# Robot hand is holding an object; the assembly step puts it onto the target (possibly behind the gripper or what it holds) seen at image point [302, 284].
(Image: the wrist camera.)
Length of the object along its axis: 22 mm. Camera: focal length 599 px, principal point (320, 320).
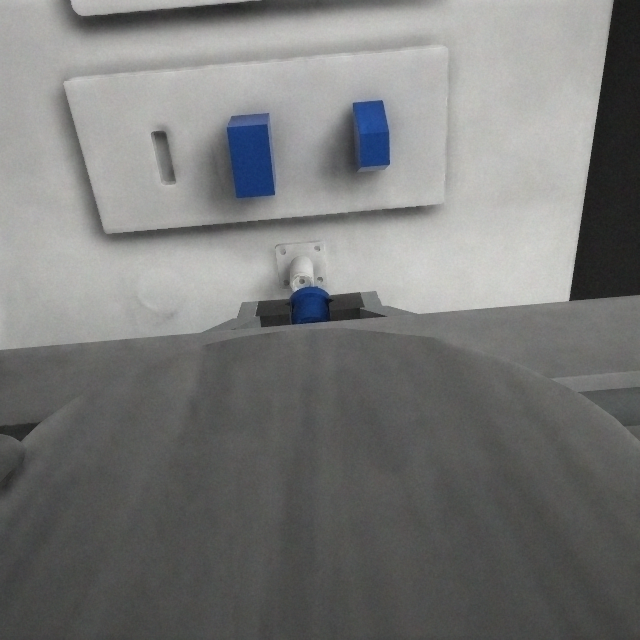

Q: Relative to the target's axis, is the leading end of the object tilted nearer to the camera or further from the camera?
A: Nearer
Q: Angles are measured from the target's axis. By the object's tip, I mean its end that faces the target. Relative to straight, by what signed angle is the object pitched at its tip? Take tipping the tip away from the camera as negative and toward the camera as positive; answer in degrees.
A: +9°
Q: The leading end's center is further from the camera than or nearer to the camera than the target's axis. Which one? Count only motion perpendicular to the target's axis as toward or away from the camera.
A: Nearer
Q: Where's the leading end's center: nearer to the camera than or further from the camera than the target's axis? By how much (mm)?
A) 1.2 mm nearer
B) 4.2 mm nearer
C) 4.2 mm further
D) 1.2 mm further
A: B
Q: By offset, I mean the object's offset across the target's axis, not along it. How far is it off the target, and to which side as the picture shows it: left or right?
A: 2.4 mm to the right
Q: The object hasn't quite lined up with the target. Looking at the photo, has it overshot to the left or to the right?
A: It has overshot to the right.
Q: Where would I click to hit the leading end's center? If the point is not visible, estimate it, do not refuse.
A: (310, 303)
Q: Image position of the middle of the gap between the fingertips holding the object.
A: (311, 319)
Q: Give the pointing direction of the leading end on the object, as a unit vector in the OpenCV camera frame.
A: [-0.05, -0.63, 0.78]
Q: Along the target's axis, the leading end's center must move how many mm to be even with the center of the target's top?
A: 21.7 mm
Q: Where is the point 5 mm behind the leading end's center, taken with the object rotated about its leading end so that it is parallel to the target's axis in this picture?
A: (310, 311)
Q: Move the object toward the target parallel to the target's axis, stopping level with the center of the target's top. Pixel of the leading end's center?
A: (308, 273)
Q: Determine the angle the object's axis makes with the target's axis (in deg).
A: 9
